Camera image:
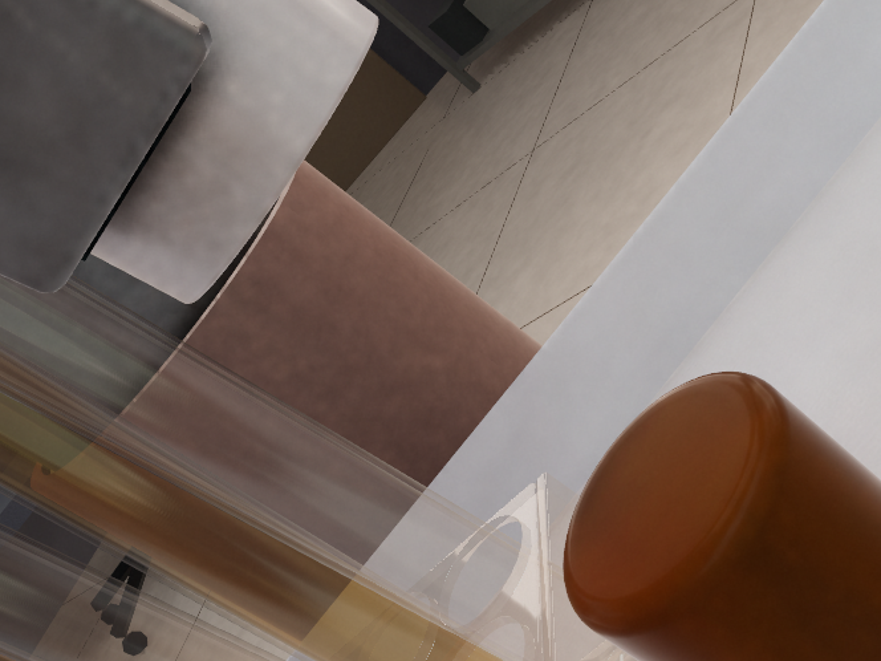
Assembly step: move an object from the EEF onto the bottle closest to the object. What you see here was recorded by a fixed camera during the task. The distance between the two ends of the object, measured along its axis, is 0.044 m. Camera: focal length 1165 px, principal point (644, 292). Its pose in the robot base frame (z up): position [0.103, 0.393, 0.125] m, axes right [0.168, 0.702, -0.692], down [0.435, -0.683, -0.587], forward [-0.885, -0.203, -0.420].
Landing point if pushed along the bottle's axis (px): (679, 464)
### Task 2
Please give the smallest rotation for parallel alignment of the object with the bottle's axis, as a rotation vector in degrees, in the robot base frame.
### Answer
[-6, 1, 0]
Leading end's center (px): (284, 159)
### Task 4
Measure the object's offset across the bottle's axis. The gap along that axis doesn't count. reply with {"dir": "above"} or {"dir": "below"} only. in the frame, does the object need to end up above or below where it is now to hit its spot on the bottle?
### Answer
{"dir": "below"}
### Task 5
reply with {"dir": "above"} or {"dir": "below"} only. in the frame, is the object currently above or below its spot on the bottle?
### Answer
{"dir": "above"}
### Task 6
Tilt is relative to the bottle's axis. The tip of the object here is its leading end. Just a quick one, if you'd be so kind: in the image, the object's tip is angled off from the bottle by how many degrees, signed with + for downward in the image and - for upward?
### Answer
-6°
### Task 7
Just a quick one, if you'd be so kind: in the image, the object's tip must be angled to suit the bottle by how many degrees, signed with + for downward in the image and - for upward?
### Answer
+6°
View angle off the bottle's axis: 59 degrees
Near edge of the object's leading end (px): (299, 168)
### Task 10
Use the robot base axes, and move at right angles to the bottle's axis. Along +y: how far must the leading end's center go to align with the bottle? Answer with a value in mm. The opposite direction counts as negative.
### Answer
-3.6
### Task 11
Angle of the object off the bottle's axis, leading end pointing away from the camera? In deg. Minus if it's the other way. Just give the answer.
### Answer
-3
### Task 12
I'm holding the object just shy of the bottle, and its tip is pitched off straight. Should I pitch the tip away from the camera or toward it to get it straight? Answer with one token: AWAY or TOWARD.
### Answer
AWAY
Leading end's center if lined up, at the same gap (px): (258, 187)
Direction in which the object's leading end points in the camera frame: [0.77, 0.51, 0.38]
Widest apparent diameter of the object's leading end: 346 px
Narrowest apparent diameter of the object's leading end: 31 px
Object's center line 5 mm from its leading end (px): (231, 126)
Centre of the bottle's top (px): (655, 485)
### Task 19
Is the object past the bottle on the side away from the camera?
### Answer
No
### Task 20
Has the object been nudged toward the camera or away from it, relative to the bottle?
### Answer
Toward it
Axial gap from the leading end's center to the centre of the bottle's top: 50.2 mm
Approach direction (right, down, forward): [0.69, 0.59, 0.42]
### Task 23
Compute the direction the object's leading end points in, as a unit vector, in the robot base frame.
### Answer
[0.01, 0.11, -0.99]
